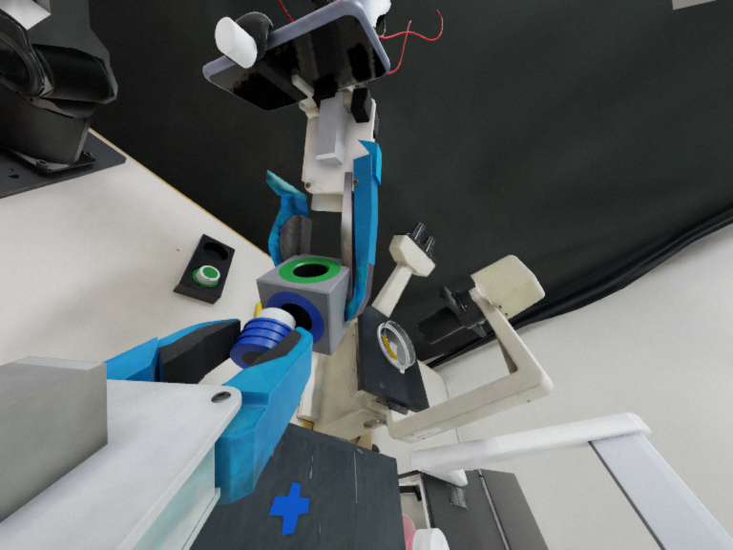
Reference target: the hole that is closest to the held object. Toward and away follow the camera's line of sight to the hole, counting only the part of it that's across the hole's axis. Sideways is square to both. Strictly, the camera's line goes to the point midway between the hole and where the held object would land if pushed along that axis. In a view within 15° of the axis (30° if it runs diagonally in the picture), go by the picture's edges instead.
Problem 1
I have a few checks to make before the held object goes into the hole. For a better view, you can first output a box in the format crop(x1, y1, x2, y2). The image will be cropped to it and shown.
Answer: crop(210, 290, 320, 400)
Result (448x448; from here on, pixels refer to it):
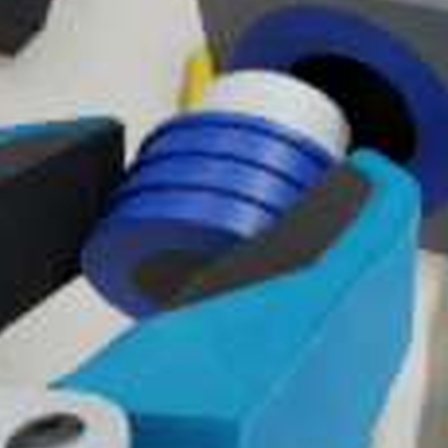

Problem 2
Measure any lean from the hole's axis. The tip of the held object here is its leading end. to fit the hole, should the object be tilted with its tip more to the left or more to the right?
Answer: right

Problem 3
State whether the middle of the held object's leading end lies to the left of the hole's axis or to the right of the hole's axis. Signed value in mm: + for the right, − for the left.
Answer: -11
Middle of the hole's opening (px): (345, 120)
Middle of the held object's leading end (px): (275, 120)
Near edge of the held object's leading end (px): (310, 82)
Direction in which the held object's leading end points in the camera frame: [0.05, -0.62, 0.78]
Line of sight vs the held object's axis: 54°
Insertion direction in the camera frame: [0.27, -0.42, 0.86]
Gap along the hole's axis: 9 mm
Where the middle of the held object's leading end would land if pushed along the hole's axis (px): (299, 97)
